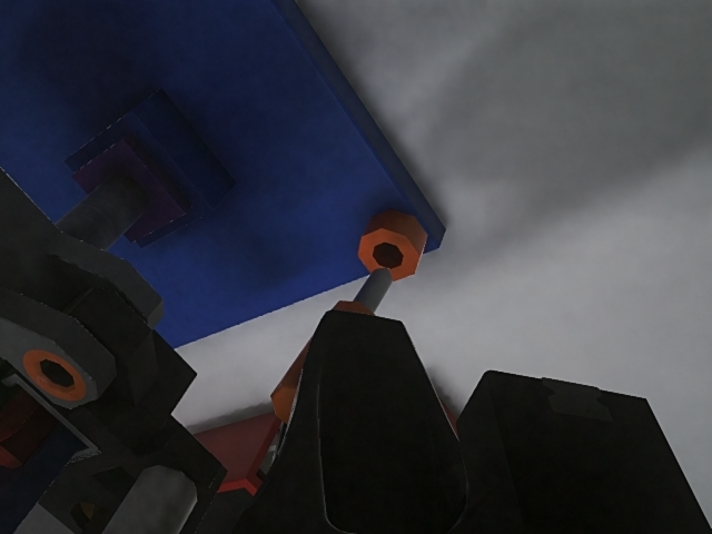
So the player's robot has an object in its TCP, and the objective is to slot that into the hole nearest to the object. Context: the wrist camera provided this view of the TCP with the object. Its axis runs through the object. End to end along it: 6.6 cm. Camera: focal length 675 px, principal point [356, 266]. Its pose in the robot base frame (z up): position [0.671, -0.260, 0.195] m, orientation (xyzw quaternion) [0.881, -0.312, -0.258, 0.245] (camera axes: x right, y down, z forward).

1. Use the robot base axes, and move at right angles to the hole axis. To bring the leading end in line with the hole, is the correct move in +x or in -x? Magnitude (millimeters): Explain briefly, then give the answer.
Move right ≈ -1.5 mm, along [0.46, -0.89, 0.00]
Move away from the camera ≈ 4.4 mm, along [-0.89, -0.46, 0.00]
x: -1.5 × 0.46 + 4.4 × -0.89 = -4.6 mm
Answer: -x, 4.6 mm
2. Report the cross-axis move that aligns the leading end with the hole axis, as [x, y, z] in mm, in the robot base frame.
[-4.5, -0.7, 0.0]
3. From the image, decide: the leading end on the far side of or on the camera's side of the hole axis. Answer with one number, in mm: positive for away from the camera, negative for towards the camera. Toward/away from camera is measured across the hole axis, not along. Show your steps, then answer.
Leading end at [385, 272], hole at [387, 255]
Gap along the axis ≈ 12.9 mm
Pushed straight in, it lands at [396, 248]
Its miss has a component of 10.4 px towards the camera
Scale that way ≈ 2.39 px/mm
Offset = 10.4 / 2.39 = 4.4 mm
Answer: -4.4
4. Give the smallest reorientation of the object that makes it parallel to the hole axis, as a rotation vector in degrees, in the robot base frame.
[7, -3, 0]
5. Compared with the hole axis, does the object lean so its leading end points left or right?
Right
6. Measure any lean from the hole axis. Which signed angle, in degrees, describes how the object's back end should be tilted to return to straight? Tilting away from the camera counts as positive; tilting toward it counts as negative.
+6°
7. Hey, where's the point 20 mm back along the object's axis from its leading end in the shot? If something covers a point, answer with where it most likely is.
[363, 306]
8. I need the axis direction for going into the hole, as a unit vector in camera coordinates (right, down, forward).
[0.30, -0.59, 0.75]
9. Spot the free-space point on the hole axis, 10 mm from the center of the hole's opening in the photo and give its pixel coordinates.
[379, 274]
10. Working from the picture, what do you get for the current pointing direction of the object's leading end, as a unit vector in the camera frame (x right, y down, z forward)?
[0.34, -0.48, 0.81]
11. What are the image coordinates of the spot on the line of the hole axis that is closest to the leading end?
[376, 279]
